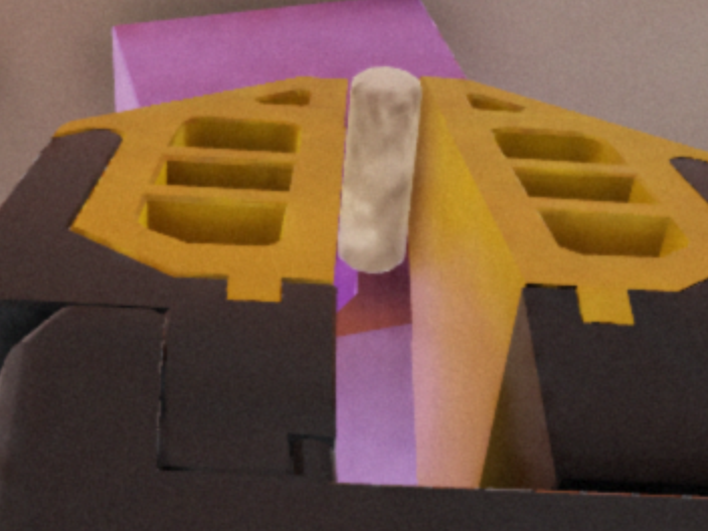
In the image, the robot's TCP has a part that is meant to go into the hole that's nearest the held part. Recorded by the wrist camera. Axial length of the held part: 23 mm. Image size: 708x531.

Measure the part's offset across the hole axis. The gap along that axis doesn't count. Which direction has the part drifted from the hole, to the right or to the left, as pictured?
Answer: It has drifted to the right.
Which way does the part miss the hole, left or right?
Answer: right
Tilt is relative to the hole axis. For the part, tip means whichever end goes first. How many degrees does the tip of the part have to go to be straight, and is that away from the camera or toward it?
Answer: 12°, away from the camera
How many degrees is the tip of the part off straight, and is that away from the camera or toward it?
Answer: 12°, toward the camera
